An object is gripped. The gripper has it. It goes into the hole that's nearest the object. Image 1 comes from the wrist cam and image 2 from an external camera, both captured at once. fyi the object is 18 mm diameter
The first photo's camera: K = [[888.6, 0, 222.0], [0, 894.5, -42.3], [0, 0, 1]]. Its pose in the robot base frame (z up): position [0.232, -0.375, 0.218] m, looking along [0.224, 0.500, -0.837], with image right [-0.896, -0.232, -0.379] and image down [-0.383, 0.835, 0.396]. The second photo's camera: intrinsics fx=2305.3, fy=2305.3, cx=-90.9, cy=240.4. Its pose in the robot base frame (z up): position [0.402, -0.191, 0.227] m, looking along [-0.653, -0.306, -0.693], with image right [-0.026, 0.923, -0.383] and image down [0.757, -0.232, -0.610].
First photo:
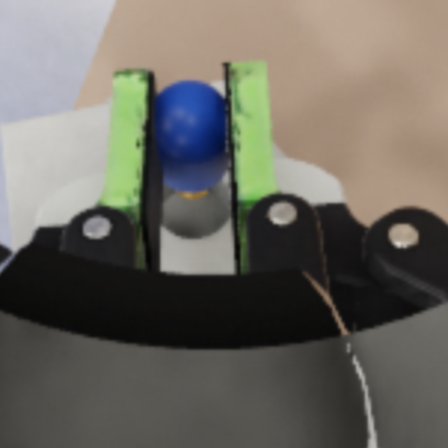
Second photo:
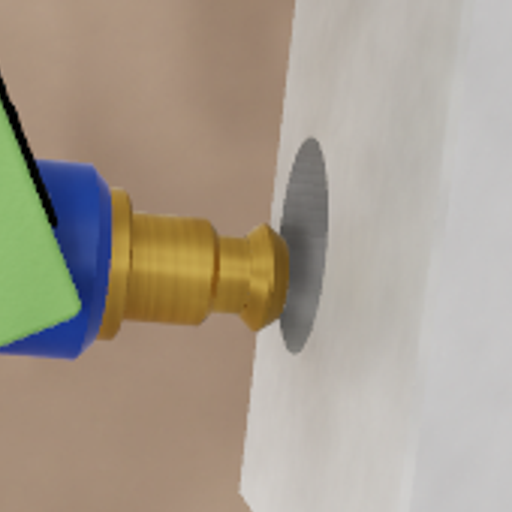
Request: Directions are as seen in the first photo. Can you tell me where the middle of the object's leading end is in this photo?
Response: (192, 180)
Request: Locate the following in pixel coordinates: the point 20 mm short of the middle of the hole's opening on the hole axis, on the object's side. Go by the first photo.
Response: (193, 165)
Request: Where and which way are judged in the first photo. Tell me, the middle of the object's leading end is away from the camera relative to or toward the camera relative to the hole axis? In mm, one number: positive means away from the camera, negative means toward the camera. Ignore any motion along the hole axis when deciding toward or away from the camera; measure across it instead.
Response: 3.4
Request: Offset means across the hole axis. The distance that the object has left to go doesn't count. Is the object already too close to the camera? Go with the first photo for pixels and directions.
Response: No
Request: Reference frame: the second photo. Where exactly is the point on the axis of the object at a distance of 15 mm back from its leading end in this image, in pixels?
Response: (118, 265)
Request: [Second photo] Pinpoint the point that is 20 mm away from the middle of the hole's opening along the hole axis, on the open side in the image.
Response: (84, 228)
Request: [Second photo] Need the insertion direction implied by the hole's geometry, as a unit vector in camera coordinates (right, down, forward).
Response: [1.00, 0.08, 0.05]
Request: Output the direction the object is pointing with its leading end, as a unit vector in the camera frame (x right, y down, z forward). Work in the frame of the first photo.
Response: [-0.01, 0.54, 0.84]
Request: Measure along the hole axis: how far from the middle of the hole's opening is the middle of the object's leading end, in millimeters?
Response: 1.5 mm
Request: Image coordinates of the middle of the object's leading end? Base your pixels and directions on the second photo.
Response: (280, 279)
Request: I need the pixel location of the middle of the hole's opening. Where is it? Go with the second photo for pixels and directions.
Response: (301, 245)
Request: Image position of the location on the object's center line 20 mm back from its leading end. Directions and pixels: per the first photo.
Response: (191, 150)
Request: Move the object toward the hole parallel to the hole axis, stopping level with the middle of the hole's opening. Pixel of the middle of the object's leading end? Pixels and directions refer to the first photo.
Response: (192, 182)
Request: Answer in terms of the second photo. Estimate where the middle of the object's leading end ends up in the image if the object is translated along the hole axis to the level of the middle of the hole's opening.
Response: (296, 280)
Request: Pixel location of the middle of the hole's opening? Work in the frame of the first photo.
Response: (193, 196)
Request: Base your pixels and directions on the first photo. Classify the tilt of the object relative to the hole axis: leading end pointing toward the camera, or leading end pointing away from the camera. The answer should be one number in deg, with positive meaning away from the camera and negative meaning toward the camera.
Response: 1
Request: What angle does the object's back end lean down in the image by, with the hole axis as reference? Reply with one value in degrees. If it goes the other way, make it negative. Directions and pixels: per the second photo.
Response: -1
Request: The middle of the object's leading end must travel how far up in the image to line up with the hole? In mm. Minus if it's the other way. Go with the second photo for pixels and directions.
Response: 3.2
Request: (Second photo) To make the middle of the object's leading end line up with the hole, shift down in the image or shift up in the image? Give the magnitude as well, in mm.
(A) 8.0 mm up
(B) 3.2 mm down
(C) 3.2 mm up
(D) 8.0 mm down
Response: C
